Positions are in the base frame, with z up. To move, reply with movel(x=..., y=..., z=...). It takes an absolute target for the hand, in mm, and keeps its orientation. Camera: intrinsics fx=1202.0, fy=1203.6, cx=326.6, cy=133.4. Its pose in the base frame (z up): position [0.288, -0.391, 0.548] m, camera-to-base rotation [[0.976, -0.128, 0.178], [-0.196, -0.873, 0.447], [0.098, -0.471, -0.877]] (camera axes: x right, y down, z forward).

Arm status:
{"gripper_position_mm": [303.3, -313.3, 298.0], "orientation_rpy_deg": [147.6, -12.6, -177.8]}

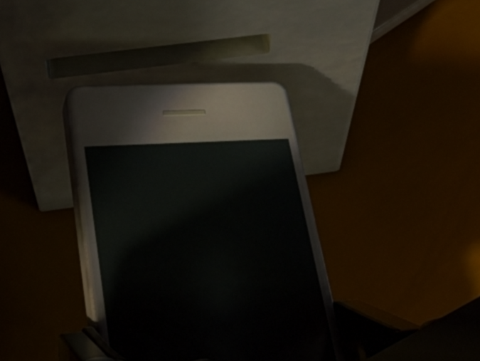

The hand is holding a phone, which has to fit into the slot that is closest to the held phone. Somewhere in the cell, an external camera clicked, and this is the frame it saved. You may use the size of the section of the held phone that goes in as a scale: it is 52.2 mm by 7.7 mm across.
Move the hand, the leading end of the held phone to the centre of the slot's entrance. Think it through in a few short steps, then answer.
Now at [303.3, -313.3, 298.0]
Move by [-2.2, 11.9, -3.9]
x: 303.3 - 2.2 = 301.1
y: -313.3 + 11.9 = -301.4
z: 298.0 - 3.9 = 294.1
Answer: movel(x=301.1, y=-301.4, z=294.1)
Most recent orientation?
[147.6, -12.6, -177.8]
